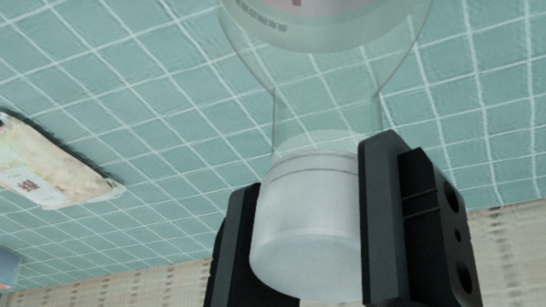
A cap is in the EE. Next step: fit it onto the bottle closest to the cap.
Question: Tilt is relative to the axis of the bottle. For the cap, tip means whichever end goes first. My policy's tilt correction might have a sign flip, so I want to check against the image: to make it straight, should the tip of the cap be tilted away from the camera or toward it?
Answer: The tip should be tilted toward the camera.

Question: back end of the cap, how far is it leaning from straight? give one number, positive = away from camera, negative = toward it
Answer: -6.5°

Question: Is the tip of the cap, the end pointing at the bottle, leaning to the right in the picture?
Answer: Yes

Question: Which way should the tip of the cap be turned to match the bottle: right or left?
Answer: Left

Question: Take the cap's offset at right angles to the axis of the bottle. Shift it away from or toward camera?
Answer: Toward

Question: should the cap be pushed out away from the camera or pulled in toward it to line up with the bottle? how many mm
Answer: pulled in toward the camera, 6 mm

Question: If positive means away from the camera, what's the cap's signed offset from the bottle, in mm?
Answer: +6 mm
